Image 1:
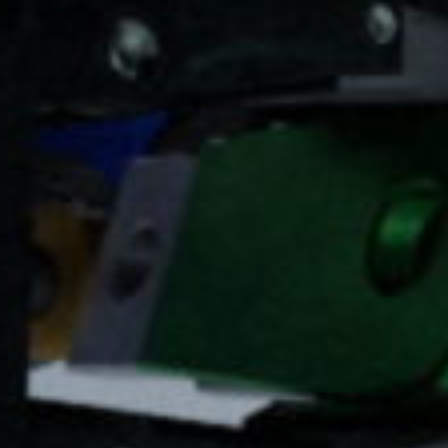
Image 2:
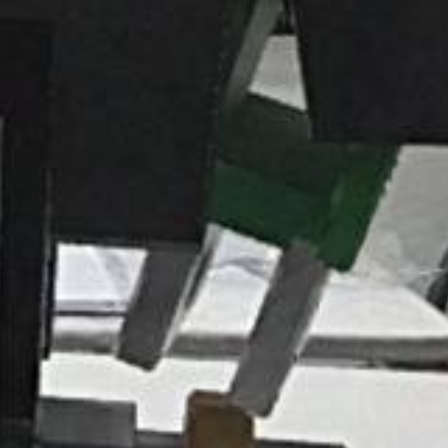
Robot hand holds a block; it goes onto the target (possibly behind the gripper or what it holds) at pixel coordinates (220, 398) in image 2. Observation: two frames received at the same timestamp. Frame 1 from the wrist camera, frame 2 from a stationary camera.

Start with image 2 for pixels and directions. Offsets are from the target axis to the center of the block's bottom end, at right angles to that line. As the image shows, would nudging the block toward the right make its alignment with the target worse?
No
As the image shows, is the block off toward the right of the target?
No
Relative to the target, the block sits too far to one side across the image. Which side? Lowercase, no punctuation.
left
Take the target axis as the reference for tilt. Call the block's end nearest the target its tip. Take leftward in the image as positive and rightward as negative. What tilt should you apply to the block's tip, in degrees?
-15°
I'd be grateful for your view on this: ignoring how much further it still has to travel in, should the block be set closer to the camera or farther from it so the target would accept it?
farther
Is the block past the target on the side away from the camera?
No
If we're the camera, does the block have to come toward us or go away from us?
away from us
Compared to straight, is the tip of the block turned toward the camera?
No
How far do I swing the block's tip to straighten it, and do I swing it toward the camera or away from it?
13°, toward the camera
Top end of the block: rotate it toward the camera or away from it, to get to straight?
Away
